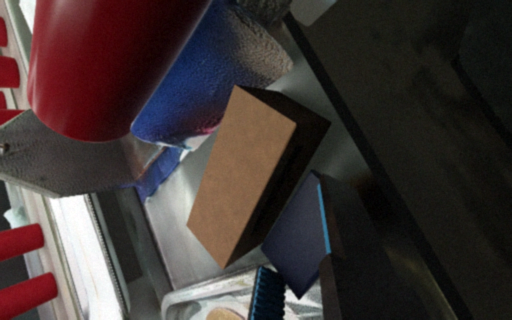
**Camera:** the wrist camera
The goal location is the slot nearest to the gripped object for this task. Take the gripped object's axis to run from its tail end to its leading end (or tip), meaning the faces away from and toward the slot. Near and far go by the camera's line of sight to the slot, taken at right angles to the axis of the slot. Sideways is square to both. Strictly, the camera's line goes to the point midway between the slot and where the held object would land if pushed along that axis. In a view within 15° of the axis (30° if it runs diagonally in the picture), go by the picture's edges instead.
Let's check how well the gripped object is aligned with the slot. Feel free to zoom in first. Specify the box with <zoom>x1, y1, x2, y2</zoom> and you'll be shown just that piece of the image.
<zoom>200, 70, 380, 250</zoom>
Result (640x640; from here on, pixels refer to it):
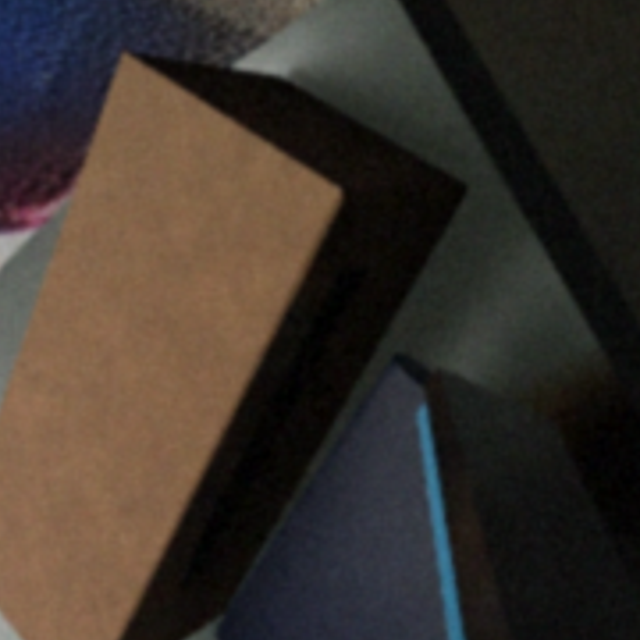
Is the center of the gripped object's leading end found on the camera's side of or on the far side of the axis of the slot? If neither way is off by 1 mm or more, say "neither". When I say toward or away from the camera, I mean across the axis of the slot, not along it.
Far side
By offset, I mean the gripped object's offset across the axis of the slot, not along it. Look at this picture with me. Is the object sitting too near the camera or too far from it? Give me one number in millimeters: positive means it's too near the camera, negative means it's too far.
-7 mm
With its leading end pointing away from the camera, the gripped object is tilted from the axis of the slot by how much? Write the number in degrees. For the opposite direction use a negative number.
+5
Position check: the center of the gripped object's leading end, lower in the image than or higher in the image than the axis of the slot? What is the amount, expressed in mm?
3 mm lower
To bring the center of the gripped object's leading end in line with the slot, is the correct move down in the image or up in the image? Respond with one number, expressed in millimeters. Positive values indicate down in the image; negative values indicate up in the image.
-3
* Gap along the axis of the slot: 9 mm
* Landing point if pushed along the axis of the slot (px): x=256, y=473
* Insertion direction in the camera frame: [-0.69, -0.56, 0.45]
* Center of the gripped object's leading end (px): x=296, y=507
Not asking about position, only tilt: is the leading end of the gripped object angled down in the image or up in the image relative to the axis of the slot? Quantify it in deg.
6 degrees up
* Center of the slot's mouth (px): x=258, y=448
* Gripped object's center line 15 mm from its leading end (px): x=360, y=579
